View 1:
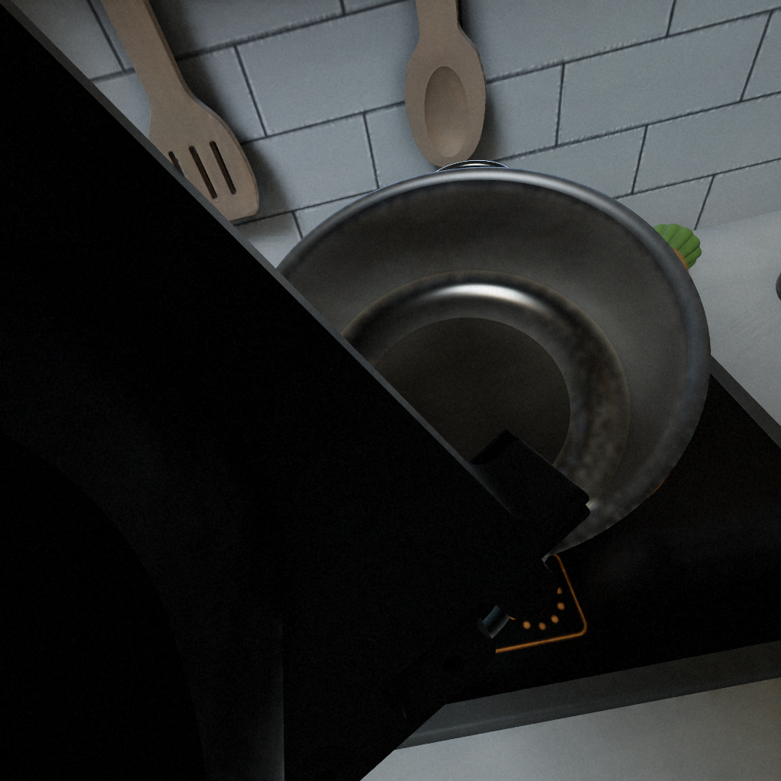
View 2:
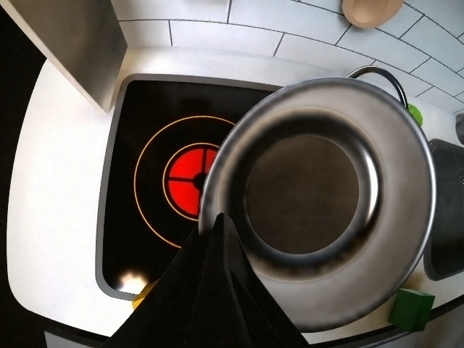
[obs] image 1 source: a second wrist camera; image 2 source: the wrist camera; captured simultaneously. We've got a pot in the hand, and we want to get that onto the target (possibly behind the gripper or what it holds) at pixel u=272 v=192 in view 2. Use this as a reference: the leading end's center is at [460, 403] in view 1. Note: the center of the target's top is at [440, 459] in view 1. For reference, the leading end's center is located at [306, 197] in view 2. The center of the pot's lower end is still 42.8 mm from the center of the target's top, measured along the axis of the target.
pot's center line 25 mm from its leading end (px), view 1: [455, 372]
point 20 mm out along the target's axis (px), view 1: [436, 432]
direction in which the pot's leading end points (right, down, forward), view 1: [0.21, 0.43, 0.88]
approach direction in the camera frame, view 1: [0.18, 0.67, 0.72]
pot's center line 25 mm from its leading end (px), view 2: [321, 207]
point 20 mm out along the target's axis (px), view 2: [280, 190]
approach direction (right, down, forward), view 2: [-0.11, 0.16, 0.98]
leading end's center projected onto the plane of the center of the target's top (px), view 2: [284, 201]
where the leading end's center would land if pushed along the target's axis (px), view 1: [466, 465]

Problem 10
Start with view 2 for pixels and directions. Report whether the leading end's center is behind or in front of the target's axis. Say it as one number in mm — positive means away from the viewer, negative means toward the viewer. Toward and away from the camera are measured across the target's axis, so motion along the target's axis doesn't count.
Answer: 8.4

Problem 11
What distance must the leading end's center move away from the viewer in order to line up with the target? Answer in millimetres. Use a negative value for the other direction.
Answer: -8.4

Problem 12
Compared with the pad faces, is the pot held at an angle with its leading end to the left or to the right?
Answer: left

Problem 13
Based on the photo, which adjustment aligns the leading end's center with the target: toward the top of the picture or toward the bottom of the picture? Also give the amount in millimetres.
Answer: 9.0 mm up

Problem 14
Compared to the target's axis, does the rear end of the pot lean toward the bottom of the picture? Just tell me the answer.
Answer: yes

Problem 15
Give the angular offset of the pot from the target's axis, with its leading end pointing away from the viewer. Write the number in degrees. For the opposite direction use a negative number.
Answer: 8

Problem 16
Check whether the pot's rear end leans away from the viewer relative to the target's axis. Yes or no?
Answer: no
